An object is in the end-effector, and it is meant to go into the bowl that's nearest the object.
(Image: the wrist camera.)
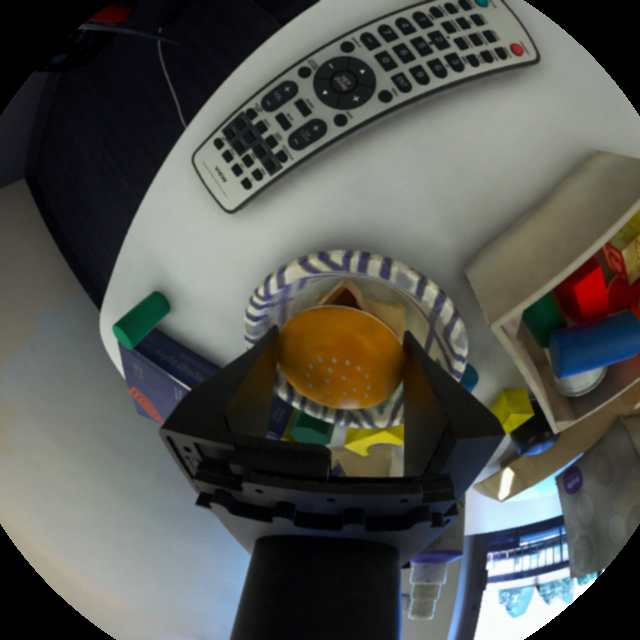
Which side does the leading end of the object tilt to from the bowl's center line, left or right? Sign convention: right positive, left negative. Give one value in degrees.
-1
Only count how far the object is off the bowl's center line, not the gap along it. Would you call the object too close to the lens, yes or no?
Yes
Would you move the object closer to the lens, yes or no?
No
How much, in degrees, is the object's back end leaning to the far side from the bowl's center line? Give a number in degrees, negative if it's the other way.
1
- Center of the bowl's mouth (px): (348, 366)
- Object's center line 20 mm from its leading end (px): (333, 382)
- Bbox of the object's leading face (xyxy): [282, 304, 402, 394]
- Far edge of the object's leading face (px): (331, 392)
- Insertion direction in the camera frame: [0.26, -0.57, 0.78]
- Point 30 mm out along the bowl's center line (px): (338, 403)
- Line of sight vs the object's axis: 45 degrees
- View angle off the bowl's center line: 46 degrees
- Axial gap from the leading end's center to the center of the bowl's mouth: 9.6 mm
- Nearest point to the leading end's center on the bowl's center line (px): (345, 377)
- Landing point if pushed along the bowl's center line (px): (343, 345)
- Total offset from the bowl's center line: 17.5 mm
